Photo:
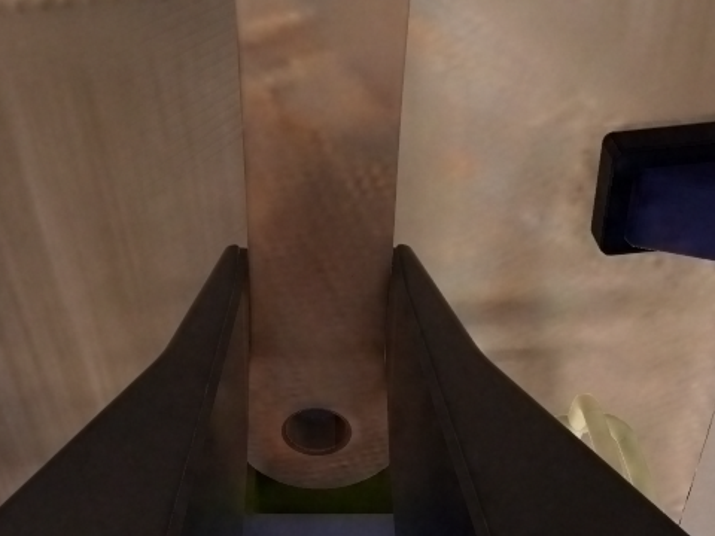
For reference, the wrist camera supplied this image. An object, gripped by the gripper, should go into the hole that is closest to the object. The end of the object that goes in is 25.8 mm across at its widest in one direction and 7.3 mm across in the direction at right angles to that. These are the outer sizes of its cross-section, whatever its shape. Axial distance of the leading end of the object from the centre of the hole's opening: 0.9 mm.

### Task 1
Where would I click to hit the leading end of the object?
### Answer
[316, 472]
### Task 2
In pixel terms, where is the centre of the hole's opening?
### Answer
[344, 489]
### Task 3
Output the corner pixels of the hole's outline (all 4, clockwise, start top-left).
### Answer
[255, 466], [433, 465], [439, 513], [252, 513]
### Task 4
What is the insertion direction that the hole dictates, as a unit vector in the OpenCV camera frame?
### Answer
[0.03, 0.78, 0.62]
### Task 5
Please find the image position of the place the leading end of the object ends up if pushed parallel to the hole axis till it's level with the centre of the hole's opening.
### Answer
[316, 475]
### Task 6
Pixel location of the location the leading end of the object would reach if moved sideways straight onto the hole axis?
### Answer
[344, 485]
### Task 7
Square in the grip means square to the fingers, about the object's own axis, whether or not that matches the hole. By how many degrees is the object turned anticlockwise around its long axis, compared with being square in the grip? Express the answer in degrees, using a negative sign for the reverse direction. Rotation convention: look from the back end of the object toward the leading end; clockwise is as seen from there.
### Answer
-1.5
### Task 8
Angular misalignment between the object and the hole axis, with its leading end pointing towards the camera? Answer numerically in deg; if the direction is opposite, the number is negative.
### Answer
-0.9
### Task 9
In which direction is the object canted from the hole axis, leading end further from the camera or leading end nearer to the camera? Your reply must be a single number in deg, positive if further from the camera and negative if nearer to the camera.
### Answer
0.9
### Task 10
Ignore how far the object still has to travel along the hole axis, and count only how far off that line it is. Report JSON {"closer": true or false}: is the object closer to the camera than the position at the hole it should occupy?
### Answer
{"closer": false}
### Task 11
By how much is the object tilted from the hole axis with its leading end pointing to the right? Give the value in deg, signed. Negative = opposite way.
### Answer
-1.3
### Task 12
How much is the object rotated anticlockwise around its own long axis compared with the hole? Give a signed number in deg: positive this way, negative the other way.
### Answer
-0.9
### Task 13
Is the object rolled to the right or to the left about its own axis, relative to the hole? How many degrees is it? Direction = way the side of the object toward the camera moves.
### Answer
Left, 0.9 deg
